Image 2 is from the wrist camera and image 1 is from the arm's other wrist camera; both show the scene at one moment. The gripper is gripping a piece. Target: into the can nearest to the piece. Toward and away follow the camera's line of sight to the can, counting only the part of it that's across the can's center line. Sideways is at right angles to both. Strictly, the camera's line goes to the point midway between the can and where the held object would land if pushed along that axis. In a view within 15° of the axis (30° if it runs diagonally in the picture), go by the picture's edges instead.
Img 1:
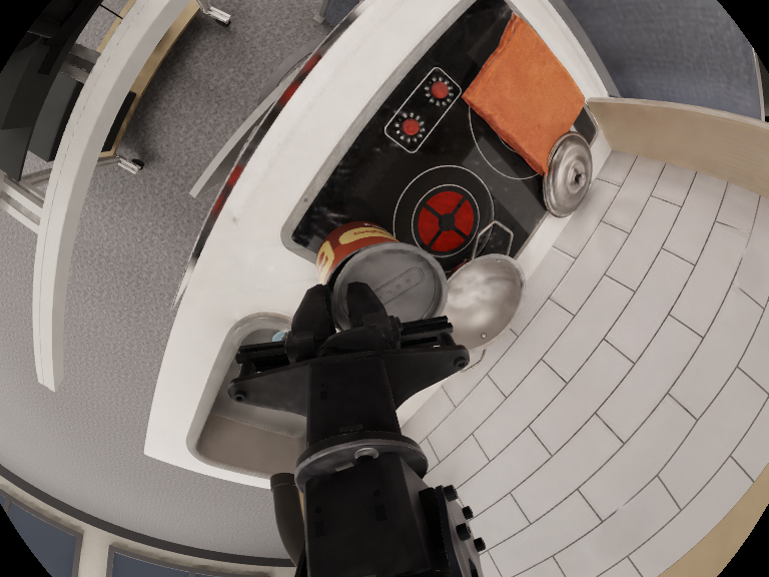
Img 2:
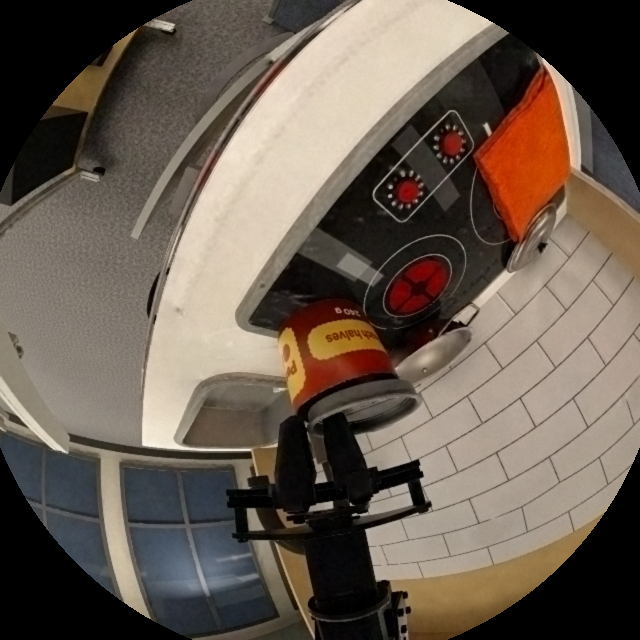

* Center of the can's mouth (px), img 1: (377, 295)
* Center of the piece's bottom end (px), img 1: (388, 291)
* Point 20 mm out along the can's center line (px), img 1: (387, 312)
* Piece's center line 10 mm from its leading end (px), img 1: (391, 299)
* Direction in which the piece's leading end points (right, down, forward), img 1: [-0.17, -0.46, 0.87]
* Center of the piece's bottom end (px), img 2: (362, 404)
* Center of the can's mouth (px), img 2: (349, 401)
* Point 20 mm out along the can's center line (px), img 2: (361, 432)
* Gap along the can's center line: 5.4 mm
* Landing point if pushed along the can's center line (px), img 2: (358, 396)
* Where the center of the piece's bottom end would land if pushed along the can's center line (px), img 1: (385, 287)
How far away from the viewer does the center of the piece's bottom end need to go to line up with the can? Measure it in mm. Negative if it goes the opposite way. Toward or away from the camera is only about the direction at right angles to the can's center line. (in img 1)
+1.7
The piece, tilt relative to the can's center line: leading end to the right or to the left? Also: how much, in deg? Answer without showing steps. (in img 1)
6° right
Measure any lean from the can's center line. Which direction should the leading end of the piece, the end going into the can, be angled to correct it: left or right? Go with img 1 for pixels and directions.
left
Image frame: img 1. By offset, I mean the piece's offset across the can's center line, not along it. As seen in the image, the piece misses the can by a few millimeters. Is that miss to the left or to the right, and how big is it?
To the right, 6.8 mm
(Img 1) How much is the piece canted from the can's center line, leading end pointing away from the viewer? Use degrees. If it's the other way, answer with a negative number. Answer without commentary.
+4
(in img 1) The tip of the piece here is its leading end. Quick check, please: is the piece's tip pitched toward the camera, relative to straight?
No
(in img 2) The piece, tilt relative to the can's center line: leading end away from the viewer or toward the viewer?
Away
